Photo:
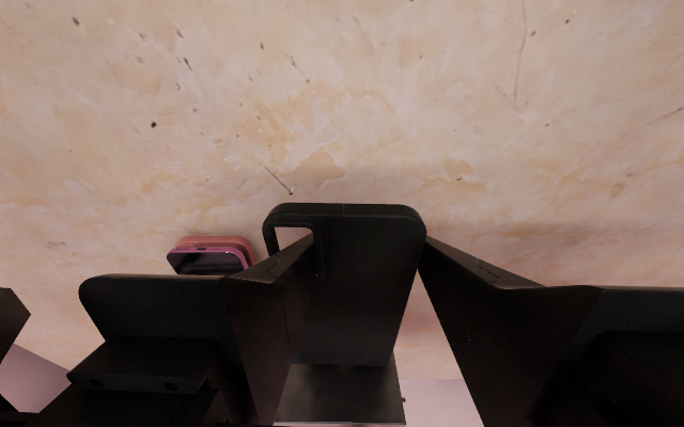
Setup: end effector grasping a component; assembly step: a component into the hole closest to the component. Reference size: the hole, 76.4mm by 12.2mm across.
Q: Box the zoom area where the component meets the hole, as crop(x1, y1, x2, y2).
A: crop(190, 187, 430, 427)
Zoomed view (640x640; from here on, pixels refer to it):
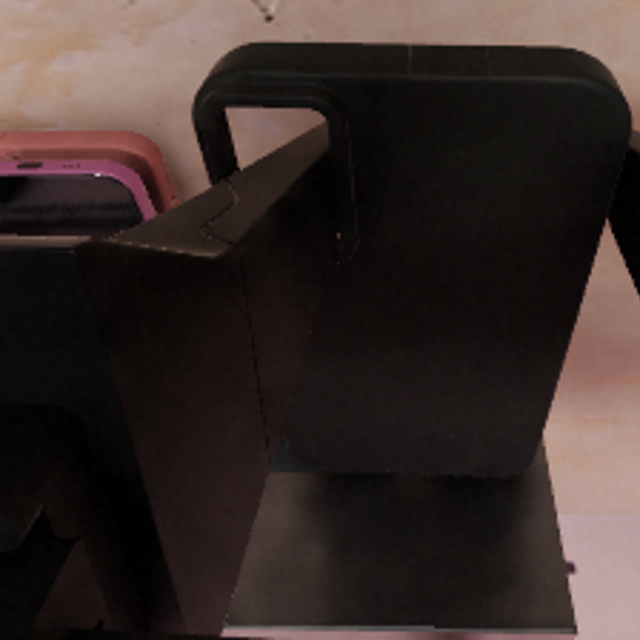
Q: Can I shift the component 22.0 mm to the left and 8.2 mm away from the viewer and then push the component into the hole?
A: Yes. It's already straight, so go ahead.
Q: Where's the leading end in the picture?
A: (410, 455)
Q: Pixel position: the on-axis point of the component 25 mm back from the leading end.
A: (410, 418)
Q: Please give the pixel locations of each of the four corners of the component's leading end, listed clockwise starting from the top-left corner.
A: (318, 433), (505, 442), (508, 480), (312, 469)
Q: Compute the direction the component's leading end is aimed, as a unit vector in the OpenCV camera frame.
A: [0.01, 0.83, 0.55]
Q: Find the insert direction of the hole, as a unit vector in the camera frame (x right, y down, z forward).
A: [0.03, 0.83, 0.56]
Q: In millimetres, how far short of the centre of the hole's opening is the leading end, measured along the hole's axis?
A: 5.0 mm
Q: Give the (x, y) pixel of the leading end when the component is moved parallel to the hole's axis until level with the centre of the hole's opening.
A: (410, 462)
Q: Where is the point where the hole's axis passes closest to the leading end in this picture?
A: (338, 444)
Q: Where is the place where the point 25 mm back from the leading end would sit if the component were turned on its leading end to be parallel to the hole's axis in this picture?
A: (408, 419)
